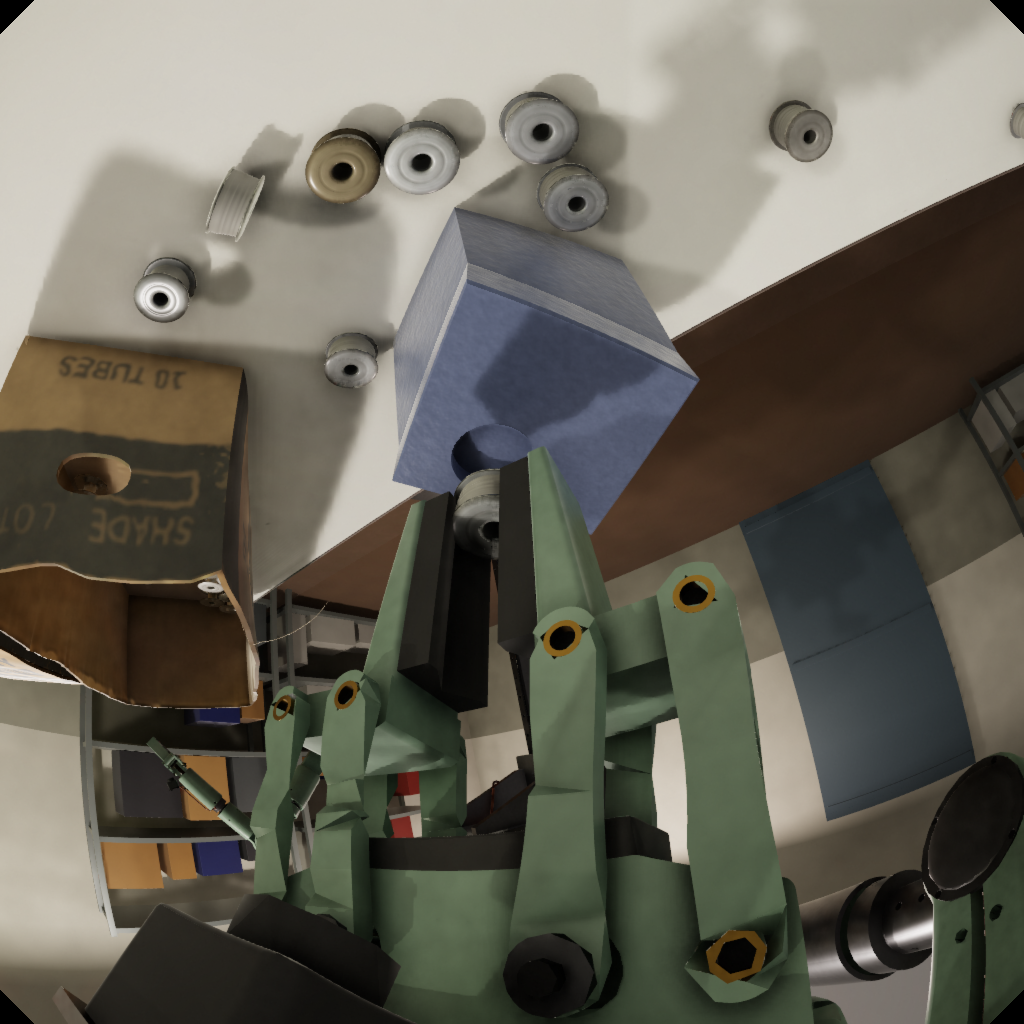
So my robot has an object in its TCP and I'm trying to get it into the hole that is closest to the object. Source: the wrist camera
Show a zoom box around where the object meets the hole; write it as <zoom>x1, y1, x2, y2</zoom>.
<zoom>380, 370, 590, 580</zoom>
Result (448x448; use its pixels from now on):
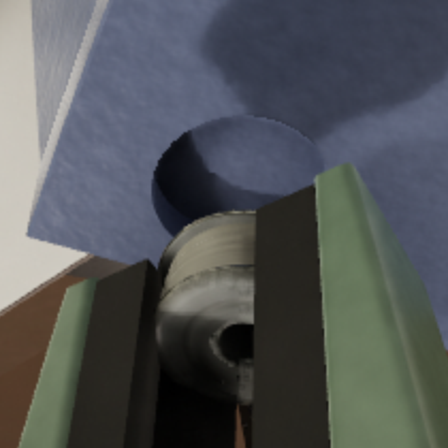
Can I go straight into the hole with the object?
Not yet. Tilt the object's tail end 4° right, pivoting on its leading end. Move the object 0.002 m farther from the camera. Then guide it straight in.
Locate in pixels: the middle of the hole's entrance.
(241, 191)
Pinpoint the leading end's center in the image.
(246, 277)
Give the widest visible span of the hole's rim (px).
178
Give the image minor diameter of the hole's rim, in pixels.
143
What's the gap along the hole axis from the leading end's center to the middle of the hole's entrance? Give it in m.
0.020 m
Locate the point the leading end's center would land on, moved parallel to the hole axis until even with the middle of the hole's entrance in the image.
(239, 181)
